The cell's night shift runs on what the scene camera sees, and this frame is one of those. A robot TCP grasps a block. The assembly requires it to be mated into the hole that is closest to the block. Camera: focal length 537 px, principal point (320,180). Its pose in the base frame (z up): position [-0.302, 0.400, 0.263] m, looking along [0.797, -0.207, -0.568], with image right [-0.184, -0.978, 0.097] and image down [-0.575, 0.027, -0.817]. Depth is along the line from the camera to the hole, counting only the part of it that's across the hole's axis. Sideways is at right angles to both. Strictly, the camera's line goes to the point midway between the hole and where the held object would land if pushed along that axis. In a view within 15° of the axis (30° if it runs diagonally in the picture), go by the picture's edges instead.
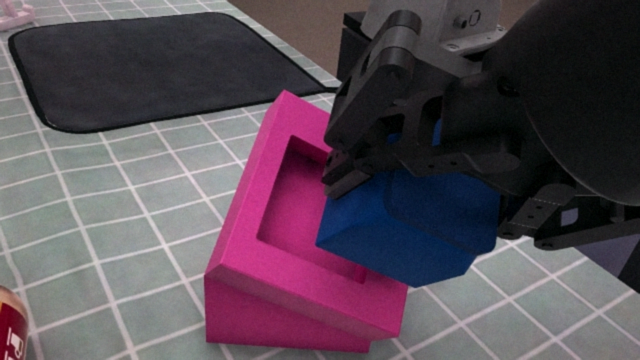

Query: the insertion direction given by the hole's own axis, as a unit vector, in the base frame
[0.56, 0.27, -0.79]
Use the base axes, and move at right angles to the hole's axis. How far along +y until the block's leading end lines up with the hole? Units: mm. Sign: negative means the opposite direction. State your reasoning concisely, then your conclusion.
Move toward the bottom of the picture ≈ -16.8 mm, along [-0.65, -0.45, -0.61]
Move to the far side ≈ -14.4 mm, along [0.52, -0.85, 0.08]
y: -16.8 × -0.45 + -14.4 × -0.85 = 19.8 mm
=> 19.8
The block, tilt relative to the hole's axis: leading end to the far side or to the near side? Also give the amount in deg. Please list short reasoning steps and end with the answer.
If it were straight, the block would be seen about 37° from end-on
It's seen about 37° from end-on
Its back end leans 37 - 37 = 0°
=> 0°
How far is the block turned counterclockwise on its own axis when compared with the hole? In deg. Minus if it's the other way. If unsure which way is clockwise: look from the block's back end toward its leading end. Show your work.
Across its leading end, its midline runs from (328,191) to (424,235)
Matched to the hole, that would run from (328,190) to (424,236)
So it's rolled about 1° counterclockwise
=> 1
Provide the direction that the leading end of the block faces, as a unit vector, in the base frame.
[0.55, 0.28, -0.79]
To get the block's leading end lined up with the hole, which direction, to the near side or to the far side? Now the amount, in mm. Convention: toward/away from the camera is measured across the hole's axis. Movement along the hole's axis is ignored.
14.4 mm to the near side
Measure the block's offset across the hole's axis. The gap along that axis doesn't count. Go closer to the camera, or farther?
Closer.
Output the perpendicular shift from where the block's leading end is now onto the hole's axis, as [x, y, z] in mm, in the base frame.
[3.5, 19.8, 9.2]
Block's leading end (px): (378,214)
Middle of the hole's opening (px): (326,208)
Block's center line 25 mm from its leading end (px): (405,200)
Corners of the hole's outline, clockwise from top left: (291,133), (387,182), (364,285), (255,238)
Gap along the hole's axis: 18.5 mm
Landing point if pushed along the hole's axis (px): (360,223)
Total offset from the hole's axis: 22.1 mm
